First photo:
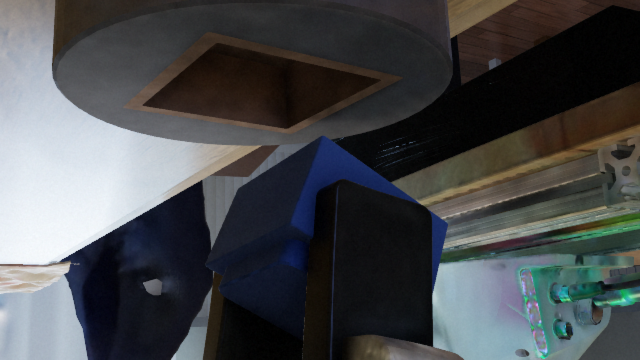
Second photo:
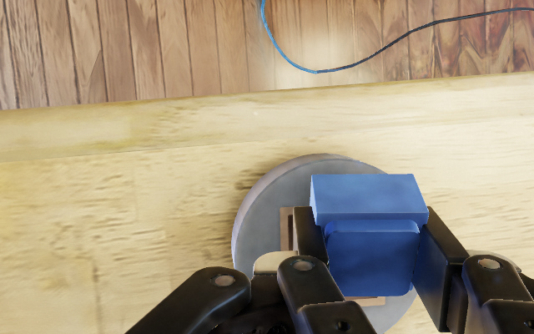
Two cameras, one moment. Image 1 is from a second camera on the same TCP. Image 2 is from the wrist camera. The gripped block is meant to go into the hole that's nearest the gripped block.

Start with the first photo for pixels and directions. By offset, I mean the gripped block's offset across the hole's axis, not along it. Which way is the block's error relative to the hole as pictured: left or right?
Right

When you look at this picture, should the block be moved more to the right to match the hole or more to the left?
left

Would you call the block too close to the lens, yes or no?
No

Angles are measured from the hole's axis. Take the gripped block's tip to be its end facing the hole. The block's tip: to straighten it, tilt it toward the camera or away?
Toward, by 21.0°.

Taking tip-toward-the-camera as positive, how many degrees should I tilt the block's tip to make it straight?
21.0 degrees

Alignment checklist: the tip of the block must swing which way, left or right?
left

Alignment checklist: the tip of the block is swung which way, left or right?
right

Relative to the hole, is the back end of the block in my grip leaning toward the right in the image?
No
